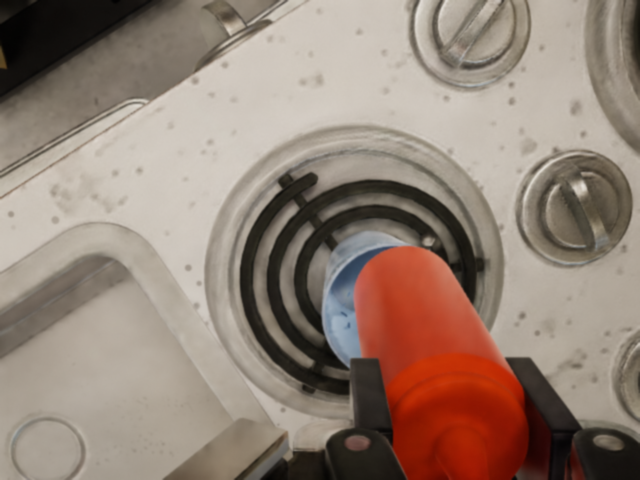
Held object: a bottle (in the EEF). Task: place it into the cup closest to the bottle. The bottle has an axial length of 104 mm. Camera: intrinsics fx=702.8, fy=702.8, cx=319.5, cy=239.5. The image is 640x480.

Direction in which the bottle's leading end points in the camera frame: [-0.01, -0.27, 0.96]
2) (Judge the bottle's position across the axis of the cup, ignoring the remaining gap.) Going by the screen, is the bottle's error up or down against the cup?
The error is up on the screen.
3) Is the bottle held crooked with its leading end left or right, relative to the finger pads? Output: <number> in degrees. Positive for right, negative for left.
-0.9
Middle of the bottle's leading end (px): (404, 293)
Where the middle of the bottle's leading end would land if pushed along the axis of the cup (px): (398, 287)
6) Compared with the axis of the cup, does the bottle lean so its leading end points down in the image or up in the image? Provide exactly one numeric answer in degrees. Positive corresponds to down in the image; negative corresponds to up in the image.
-8.3
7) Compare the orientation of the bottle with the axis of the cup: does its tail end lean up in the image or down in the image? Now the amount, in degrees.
Down, 8.3 deg
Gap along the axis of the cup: 10.6 mm
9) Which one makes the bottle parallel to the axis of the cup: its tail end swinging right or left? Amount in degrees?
Right, 3.3 deg
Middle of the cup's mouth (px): (392, 313)
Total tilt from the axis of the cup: 8.9 deg
